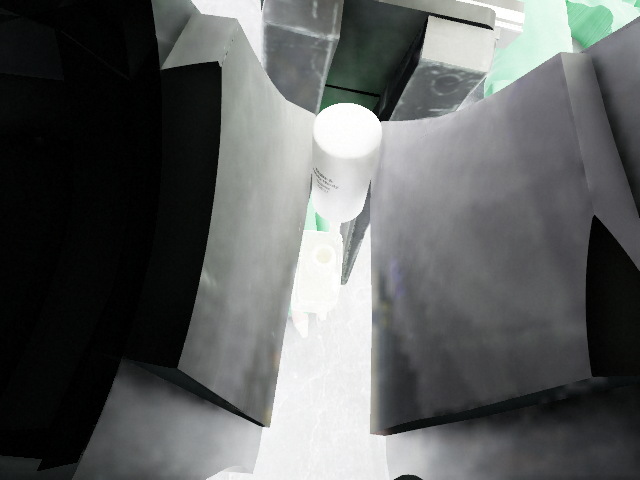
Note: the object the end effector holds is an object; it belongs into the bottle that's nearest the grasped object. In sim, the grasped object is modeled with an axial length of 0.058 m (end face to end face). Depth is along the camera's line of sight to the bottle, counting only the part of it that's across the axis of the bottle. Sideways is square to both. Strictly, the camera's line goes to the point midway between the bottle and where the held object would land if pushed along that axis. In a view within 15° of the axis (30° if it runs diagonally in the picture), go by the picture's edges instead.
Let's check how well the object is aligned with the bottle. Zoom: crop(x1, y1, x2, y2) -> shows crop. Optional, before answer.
crop(290, 170, 400, 280)
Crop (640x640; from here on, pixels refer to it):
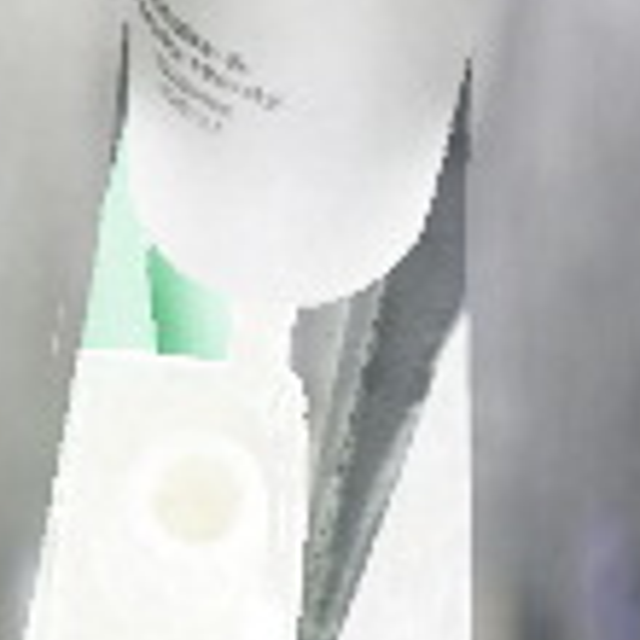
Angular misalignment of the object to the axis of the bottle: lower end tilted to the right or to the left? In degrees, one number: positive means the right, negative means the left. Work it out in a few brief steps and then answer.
Lower end at (252, 388)
30 mm back along its center line: (284, 142)
If it were straight, that would be at (363, 157)
The difference has a component of 78.1 px to the left
At about 20.03 px/mm, that's 78.1 / 20.03 = 3.9 mm
Its upper end leans asin(3.9 / 30) = 7° that way, so its lower end points to the right
=> 7
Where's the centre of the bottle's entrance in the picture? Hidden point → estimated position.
(196, 497)
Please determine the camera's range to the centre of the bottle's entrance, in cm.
15.1 cm
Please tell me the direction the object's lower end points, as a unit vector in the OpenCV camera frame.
[-0.02, 0.40, 0.92]
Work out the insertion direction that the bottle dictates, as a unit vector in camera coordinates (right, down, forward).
[-0.15, 0.38, 0.91]
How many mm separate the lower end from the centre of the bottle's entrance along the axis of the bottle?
21.4 mm
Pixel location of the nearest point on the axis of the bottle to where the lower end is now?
(251, 383)
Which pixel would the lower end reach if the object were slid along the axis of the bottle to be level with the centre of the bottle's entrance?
(197, 502)
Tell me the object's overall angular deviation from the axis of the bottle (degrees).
8°
